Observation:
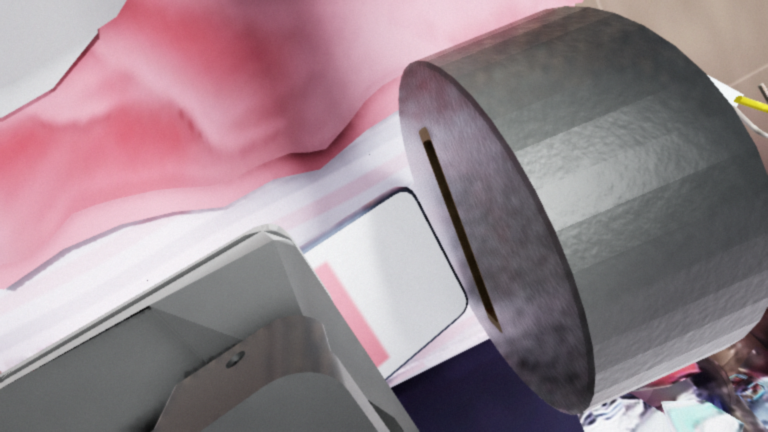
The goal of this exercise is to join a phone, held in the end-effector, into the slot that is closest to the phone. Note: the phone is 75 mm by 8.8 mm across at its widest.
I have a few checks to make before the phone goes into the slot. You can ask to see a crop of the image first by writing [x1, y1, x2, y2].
[330, 90, 640, 400]
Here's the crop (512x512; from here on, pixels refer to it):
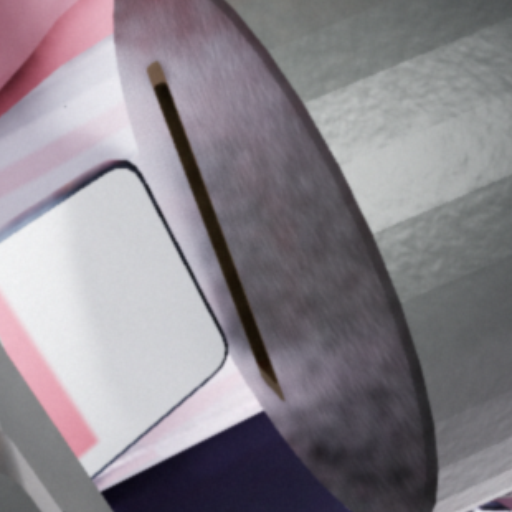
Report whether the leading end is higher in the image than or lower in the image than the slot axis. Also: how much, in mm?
Lower, 2 mm
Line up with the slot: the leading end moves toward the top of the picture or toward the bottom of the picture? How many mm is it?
Up, 2 mm
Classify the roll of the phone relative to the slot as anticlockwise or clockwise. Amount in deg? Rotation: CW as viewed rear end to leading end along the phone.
Clockwise, 6.6°
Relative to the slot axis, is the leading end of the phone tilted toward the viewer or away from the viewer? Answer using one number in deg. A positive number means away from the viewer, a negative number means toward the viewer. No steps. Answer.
12.1
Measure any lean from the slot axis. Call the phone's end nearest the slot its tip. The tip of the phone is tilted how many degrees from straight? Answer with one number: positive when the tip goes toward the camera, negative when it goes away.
-12.1°
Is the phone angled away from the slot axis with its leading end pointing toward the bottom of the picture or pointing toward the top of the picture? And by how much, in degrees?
Up, 12.8°
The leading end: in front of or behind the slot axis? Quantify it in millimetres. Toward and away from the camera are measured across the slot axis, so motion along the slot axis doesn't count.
Behind, 28 mm
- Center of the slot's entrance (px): (216, 236)
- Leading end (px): (181, 257)
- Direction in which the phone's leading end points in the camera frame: [0.80, -0.54, 0.27]
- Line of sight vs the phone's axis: 69.3°
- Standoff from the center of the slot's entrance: 5 mm
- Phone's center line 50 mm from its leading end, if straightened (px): (26, 323)
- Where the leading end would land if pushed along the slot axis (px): (197, 250)
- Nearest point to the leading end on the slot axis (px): (195, 245)
